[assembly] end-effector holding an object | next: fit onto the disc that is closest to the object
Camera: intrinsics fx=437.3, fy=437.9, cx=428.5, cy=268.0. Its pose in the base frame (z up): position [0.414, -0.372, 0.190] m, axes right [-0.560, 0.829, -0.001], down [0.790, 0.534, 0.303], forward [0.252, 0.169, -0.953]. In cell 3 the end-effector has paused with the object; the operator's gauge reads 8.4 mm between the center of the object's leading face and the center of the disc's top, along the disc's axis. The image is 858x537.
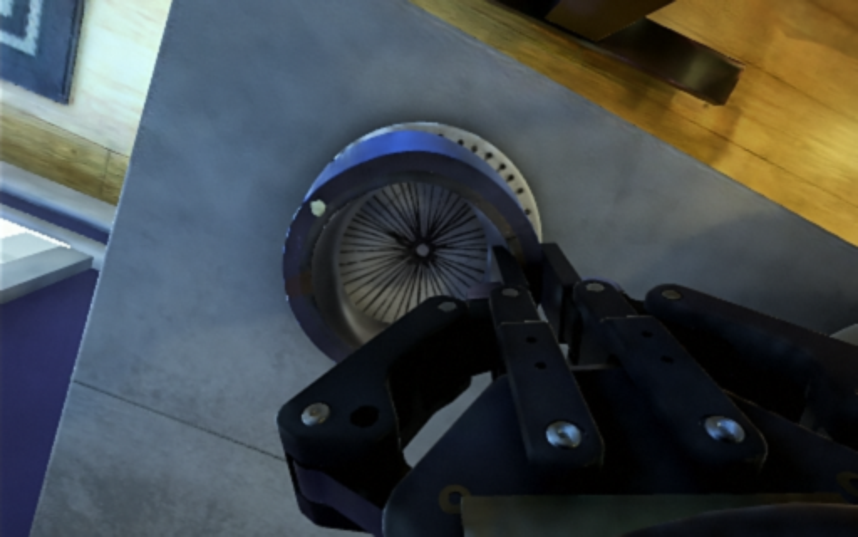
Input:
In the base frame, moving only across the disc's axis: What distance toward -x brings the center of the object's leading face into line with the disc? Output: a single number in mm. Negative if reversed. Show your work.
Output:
Move to the right ≈ 2.9 mm, along [-0.47, 0.88, 0.00]
Move away from the viewer ≈ 0.3 mm, along [0.88, 0.47, 0.00]
x: 2.9 × -0.47 + 0.3 × 0.88 = -1.1 mm
Answer: 1.1
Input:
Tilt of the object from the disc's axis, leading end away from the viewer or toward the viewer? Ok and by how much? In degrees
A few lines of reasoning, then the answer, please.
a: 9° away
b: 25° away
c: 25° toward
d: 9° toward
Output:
If it were straight, the object would be seen about 16° from end-on
It's seen about 25° from end-on
Its tail end leans 25 - 16 = 9° away from the viewer, so its leading end points toward the viewer
Answer: d
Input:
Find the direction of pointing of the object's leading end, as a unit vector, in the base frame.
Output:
[-0.14, -0.08, -0.99]
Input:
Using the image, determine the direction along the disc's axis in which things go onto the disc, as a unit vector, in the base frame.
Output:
[0.00, 0.00, -1.00]
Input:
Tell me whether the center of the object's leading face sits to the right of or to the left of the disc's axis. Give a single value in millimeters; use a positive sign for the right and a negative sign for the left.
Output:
-2.9
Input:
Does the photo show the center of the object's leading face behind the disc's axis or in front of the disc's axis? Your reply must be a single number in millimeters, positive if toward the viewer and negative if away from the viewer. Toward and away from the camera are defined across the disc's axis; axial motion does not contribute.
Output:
0.3
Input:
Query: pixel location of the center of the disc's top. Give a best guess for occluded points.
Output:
(421, 249)
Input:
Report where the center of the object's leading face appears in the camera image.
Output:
(414, 253)
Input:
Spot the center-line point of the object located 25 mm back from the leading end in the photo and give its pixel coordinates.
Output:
(410, 282)
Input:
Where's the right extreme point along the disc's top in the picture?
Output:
(540, 261)
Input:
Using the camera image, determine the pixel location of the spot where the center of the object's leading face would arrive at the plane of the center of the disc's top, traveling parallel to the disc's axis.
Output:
(414, 248)
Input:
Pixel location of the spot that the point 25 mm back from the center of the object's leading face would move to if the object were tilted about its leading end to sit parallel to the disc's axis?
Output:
(411, 272)
